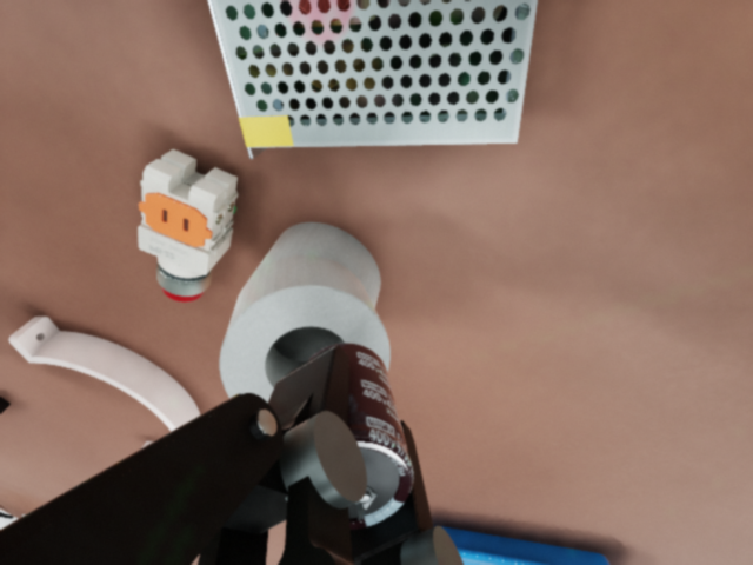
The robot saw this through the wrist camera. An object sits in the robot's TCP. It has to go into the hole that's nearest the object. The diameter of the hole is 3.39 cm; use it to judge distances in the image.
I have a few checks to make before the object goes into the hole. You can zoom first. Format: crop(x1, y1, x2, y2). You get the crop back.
crop(220, 130, 490, 400)
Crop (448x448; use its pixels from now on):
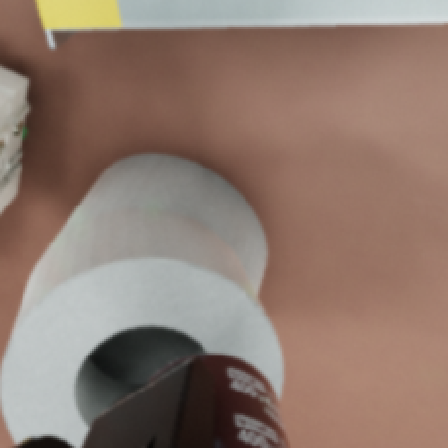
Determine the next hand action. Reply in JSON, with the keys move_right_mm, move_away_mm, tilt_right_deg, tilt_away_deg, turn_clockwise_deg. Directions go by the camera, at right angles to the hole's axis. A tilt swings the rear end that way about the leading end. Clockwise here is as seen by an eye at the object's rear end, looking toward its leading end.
{"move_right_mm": -12.3, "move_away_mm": 1.5, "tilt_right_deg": 5, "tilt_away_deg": 0, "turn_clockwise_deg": 0}
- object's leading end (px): [206, 414]
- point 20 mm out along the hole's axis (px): [151, 439]
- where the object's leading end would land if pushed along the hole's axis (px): [197, 374]
